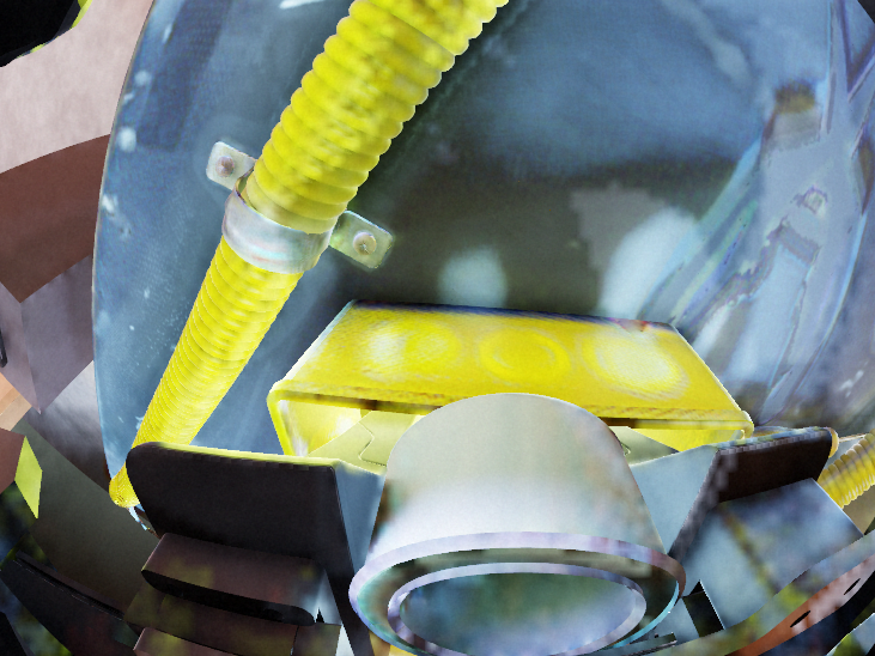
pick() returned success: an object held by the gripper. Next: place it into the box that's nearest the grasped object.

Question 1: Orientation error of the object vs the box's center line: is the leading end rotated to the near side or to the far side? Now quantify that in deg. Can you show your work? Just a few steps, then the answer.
Leading end at [505, 493]
20 mm back along its center line: [504, 610]
If it were straight, that would be at [501, 615]
The difference has a component of 4.7 px to the near side
At about 2.15 px/mm, that's 4.7 / 2.15 = 2.2 mm
Its tail end leans asin(2.2 / 20) = 6° that way, so its leading end points to the far side
Answer: far side, 6°
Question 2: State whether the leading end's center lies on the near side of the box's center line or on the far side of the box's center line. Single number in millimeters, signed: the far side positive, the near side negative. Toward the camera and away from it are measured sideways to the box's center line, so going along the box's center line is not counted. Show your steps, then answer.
Leading end at [505, 493], box at [507, 509]
Gap along the axis ≈ 18.0 mm
Pushed straight in, it lands at [504, 414]
Its miss has a component of 93.5 px to the near side
Scale that way ≈ 2.77 px/mm
Offset = 93.5 / 2.77 = 33.8 mm
Answer: -33.8
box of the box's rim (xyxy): [273, 398, 747, 558]
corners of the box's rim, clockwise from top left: [273, 398], [747, 430], [647, 558], [326, 537]
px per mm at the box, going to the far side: 2.1
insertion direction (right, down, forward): [0.13, -0.57, 0.81]
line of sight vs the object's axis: 50°
